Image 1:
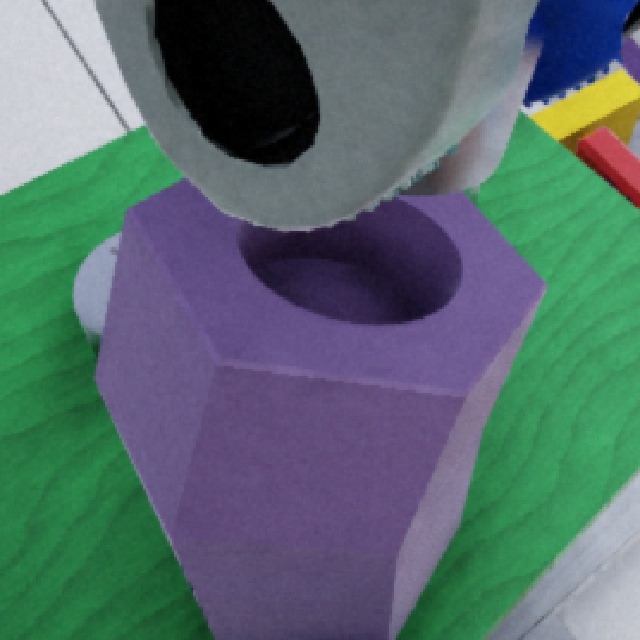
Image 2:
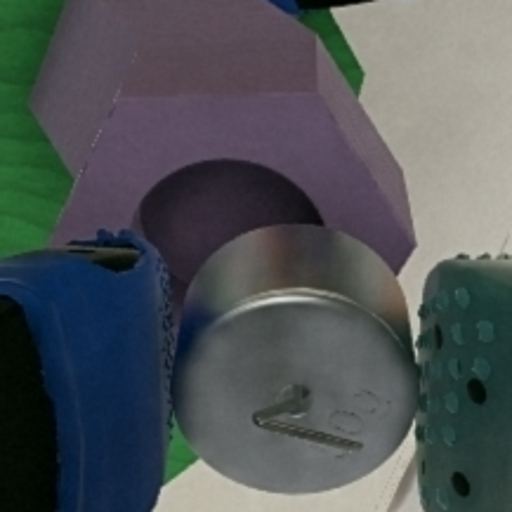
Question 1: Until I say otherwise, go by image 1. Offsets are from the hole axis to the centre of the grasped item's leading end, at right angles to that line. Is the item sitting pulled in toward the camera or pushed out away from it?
Pulled in toward the camera, 9 mm.

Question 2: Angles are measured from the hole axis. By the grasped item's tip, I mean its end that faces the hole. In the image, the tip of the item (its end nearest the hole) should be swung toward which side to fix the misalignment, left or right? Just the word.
left

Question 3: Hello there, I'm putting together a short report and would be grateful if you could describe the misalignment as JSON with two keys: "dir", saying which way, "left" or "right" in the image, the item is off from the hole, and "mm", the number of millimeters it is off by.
{"dir": "left", "mm": 2}

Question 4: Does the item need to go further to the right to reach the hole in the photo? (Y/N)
Y
